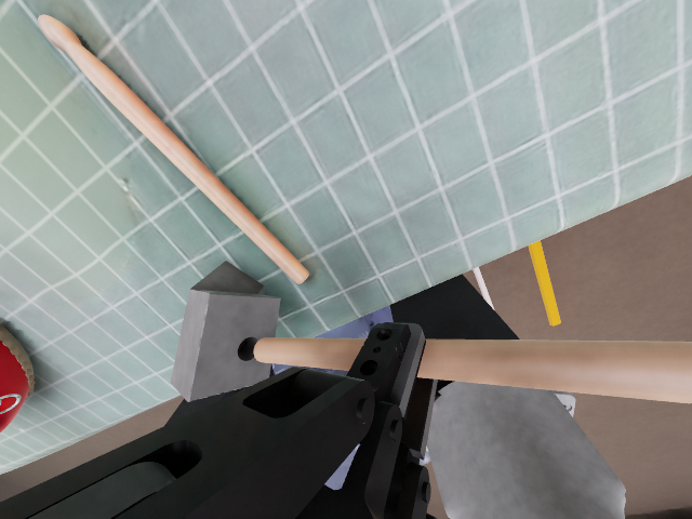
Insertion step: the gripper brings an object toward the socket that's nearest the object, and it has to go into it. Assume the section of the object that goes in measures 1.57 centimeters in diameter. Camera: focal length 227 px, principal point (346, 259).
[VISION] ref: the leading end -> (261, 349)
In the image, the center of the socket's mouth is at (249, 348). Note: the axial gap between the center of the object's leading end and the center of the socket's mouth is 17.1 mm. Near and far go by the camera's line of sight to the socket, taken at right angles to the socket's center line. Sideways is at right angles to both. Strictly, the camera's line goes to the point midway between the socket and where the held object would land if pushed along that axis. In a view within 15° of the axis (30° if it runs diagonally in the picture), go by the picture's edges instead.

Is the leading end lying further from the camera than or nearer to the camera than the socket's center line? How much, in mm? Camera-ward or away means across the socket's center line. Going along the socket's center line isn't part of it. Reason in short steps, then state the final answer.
Leading end at (261, 349), socket at (249, 348)
Gap along the axis ≈ 17.1 mm
Pushed straight in, it lands at (248, 344)
Its miss has a component of 2.6 px nearer to the camera
Scale that way ≈ 1.17 px/mm
Offset = 2.6 / 1.17 = 2.2 mm
=> 2.2 mm nearer

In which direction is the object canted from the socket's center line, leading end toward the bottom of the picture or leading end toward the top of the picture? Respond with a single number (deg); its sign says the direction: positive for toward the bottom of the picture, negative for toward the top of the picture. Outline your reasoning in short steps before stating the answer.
Leading end at (261, 349)
50 mm back along its center line: (318, 352)
If it were straight, that would be at (311, 370)
The difference has a component of 19.7 px toward the top of the picture
At about 1.97 px/mm, that's 19.7 / 1.97 = 10.0 mm
Its tail end leans asin(10.0 / 50) = 12° that way, so its leading end points toward the bottom of the picture
=> +12
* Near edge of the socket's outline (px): (239, 344)
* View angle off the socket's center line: 33°
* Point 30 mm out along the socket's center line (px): (272, 359)
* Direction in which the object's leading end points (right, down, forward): [-0.84, 0.17, 0.51]
